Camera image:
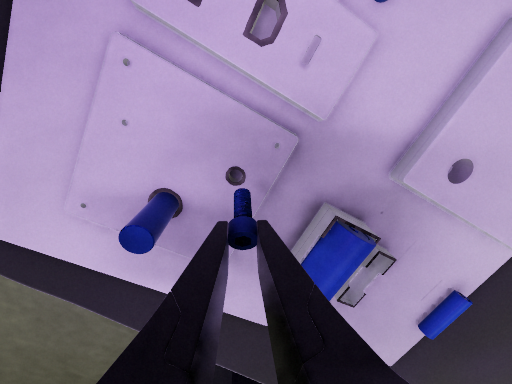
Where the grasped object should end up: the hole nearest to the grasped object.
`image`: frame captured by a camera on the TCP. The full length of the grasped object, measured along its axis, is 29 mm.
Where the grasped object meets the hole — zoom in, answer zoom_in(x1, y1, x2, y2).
zoom_in(190, 160, 290, 260)
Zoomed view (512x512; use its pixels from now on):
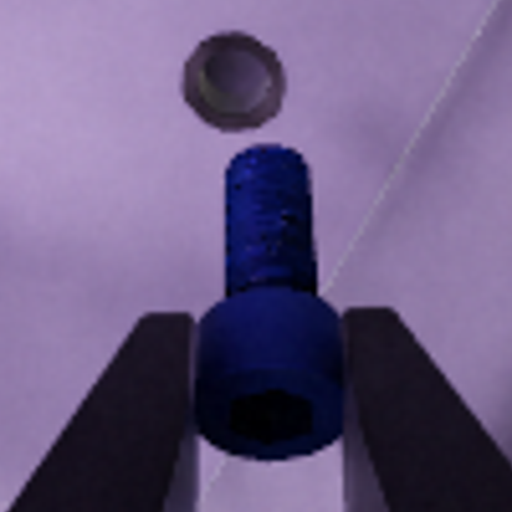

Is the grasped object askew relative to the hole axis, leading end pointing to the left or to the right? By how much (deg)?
0°

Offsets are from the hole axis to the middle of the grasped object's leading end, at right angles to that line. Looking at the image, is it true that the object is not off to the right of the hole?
No

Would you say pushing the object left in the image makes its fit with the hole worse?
No

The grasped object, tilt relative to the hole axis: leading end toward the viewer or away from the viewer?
Toward
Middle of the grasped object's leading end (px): (267, 171)
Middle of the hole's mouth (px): (233, 83)
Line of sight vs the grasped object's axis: 43°
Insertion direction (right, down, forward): [-0.07, -0.36, 0.93]
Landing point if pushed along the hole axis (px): (265, 82)
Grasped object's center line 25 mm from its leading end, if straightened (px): (269, 291)
